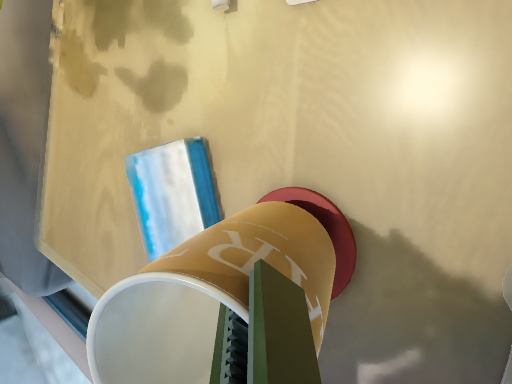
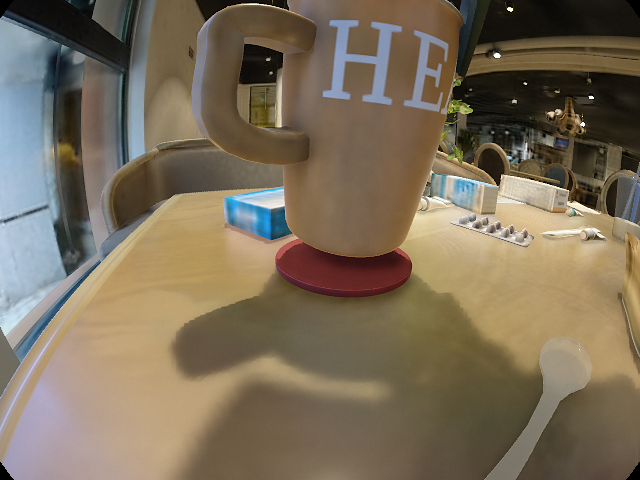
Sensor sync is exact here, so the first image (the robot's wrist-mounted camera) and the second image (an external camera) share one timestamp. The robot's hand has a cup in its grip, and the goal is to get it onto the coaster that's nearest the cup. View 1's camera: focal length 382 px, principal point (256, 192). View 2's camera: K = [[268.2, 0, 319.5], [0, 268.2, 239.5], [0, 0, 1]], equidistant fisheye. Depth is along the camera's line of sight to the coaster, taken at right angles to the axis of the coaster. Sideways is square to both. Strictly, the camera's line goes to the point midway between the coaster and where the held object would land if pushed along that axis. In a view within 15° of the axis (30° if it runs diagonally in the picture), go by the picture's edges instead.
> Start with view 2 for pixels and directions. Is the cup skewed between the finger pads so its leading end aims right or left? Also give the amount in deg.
Right, 1°
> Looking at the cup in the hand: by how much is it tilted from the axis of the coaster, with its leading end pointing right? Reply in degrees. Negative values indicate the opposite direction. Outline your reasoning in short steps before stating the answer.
Leading end at (346, 223)
50 mm back along its center line: (358, 144)
If it were straight, that would be at (350, 142)
The difference has a component of 8.0 px right
At about 1.76 px/mm, that's 8.0 / 1.76 = 4.5 mm
Its back end leans asin(4.5 / 50) = 5° that way, so its leading end points left
Answer: -5
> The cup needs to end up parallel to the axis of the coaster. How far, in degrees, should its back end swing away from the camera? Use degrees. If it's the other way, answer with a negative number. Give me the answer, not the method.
+11
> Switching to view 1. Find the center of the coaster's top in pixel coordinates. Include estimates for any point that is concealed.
(294, 248)
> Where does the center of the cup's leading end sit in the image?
(279, 254)
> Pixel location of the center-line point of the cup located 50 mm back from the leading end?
(253, 288)
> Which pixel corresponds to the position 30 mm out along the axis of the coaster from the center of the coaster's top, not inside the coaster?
(274, 260)
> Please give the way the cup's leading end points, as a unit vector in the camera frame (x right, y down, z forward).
[0.34, -0.23, 0.91]
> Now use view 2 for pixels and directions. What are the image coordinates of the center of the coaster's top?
(344, 254)
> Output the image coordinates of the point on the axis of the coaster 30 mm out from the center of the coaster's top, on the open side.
(346, 209)
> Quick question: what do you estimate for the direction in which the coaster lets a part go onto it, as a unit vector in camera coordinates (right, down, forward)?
[-0.03, 0.94, 0.34]
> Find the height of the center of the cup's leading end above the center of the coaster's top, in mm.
20.2 mm
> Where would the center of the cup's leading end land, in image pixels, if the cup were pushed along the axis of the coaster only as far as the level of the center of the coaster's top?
(344, 253)
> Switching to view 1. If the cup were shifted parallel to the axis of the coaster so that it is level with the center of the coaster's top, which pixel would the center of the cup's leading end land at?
(293, 246)
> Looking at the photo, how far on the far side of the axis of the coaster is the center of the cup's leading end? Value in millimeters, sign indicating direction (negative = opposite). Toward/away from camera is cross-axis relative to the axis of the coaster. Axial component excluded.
+0.1
